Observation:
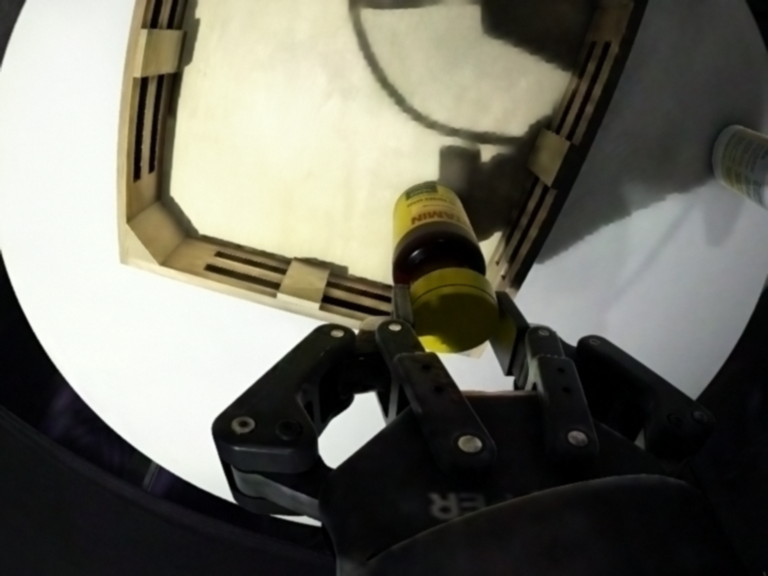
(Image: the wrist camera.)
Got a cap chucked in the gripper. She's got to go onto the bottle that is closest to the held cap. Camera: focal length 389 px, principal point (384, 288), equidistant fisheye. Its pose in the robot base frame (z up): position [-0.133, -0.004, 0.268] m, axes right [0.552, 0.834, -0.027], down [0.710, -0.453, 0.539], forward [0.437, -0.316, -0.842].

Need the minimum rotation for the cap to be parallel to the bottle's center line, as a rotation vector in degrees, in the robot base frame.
[-6, -9, 0]
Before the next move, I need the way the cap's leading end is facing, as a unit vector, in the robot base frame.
[-0.16, 0.10, -0.98]
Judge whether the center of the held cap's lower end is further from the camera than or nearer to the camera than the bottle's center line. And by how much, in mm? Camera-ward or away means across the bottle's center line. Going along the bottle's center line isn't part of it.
Nearer, 7.9 mm
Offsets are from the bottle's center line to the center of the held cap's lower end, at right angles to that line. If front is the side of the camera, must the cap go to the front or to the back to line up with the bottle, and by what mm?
To the back, 7.9 mm.
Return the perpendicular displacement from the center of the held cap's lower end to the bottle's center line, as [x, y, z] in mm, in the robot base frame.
[6.5, -5.2, 0.0]
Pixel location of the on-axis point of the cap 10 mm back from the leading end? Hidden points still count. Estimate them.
(452, 318)
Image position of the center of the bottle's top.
(443, 296)
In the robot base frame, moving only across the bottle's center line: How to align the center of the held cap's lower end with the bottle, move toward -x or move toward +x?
+x
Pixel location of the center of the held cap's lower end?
(450, 301)
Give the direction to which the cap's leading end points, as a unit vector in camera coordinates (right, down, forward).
[0.03, -0.69, 0.73]
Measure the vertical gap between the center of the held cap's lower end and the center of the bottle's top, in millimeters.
16.5 mm
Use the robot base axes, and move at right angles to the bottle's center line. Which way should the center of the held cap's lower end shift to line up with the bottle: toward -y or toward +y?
-y
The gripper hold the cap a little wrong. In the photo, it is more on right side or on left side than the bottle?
Right side
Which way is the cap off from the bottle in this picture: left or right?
right
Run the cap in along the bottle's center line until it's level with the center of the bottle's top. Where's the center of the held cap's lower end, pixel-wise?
(446, 282)
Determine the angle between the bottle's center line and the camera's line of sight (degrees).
34°
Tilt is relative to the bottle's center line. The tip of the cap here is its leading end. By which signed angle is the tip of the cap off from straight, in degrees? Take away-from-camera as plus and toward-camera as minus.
-10°
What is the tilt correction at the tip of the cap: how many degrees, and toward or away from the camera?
10° away from the camera
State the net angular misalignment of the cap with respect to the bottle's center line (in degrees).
11°
